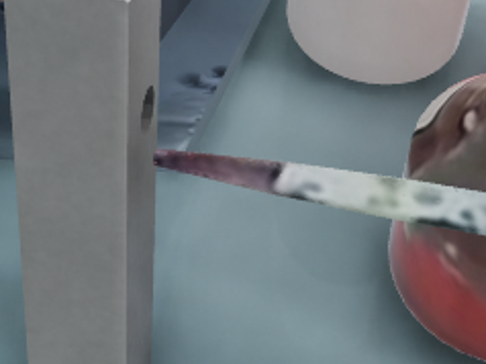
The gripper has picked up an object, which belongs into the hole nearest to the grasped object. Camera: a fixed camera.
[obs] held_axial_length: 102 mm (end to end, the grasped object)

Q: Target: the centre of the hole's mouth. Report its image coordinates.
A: [147, 111]

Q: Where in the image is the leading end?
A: [156, 157]

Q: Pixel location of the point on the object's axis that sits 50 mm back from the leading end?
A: [397, 199]

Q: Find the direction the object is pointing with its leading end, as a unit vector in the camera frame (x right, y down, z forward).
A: [-0.98, -0.17, 0.04]

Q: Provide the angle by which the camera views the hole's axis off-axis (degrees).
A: 78°

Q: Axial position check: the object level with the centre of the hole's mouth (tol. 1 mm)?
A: No

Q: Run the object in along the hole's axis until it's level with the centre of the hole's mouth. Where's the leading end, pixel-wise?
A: [138, 154]

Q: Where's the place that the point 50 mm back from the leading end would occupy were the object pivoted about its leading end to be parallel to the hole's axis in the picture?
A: [399, 192]

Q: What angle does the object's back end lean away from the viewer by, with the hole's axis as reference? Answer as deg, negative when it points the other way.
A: -10

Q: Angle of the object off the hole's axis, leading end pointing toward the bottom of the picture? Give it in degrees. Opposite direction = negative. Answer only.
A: -1

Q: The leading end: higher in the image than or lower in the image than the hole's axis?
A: Lower

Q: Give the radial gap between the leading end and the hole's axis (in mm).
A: 9 mm
